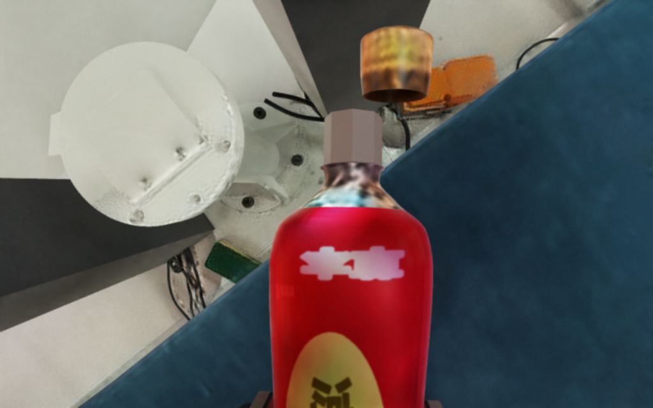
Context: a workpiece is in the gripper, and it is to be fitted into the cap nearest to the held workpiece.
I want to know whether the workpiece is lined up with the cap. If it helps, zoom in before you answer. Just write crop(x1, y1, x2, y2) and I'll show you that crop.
crop(210, 50, 520, 360)
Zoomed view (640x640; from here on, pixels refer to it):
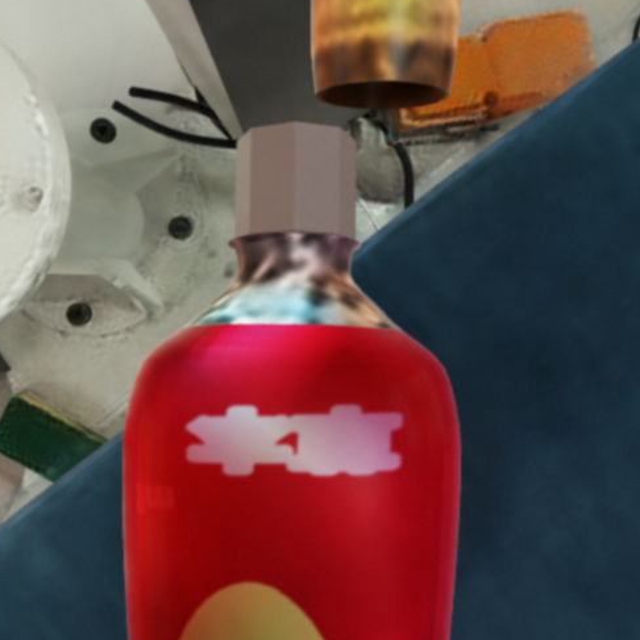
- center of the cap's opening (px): (381, 95)
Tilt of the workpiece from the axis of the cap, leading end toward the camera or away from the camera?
away
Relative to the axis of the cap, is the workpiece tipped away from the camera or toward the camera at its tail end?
toward
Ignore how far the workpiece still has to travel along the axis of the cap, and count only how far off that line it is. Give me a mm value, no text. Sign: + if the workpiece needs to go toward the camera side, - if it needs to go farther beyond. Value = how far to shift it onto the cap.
-2.4
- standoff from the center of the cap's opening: 10.0 mm
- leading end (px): (296, 141)
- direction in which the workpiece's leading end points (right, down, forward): [0.02, -0.99, 0.10]
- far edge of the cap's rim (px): (378, 108)
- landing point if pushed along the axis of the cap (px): (297, 92)
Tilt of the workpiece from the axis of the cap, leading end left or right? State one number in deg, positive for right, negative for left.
-1.2
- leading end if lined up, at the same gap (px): (379, 144)
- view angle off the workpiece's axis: 72.2 deg
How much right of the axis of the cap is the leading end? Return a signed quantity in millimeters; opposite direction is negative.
-17.5
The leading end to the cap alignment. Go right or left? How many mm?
right, 17.5 mm
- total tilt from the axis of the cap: 8.5 deg
